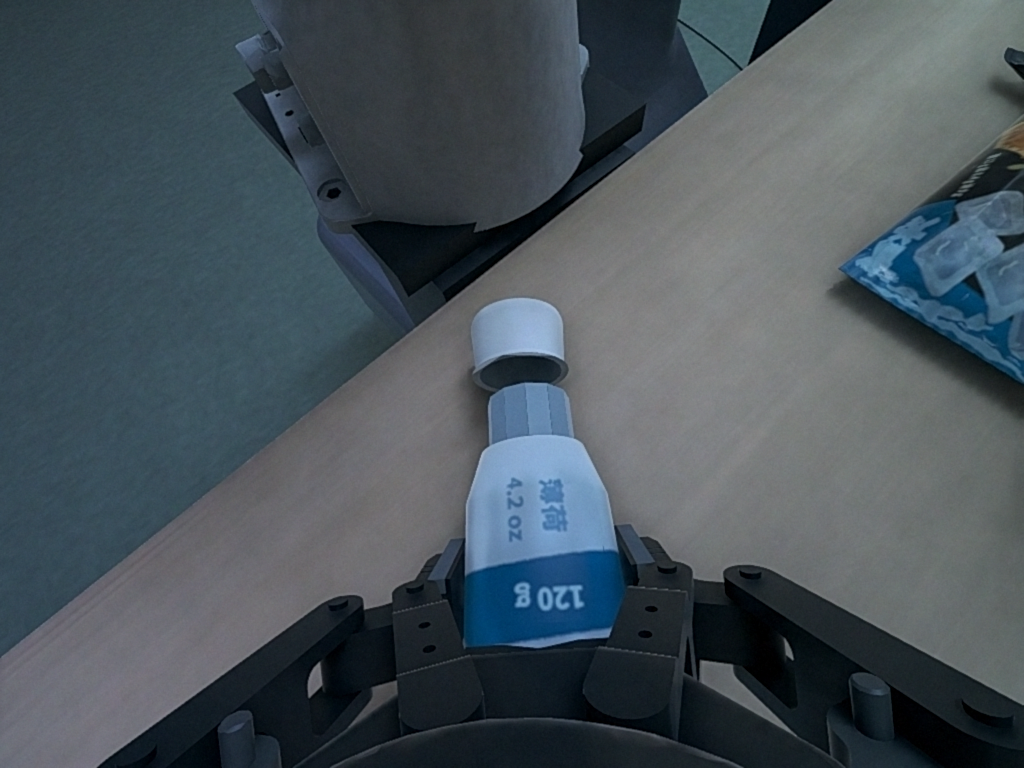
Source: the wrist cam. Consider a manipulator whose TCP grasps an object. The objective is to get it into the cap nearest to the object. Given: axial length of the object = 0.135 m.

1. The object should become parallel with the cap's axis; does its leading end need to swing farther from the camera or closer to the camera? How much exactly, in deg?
6 degrees closer
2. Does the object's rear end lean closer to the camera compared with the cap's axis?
Yes
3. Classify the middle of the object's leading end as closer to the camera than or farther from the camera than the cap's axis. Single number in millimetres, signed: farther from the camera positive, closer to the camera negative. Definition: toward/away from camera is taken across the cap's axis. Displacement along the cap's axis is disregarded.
0.3
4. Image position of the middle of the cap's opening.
(520, 374)
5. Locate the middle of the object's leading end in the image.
(528, 402)
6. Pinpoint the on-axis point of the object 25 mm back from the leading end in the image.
(533, 460)
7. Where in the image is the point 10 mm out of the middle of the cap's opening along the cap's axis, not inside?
(522, 396)
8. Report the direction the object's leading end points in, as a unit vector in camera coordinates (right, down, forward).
[-0.06, -0.86, 0.50]
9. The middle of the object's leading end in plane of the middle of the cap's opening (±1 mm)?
No
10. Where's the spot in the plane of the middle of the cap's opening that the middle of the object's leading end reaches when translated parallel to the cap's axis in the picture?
(525, 374)
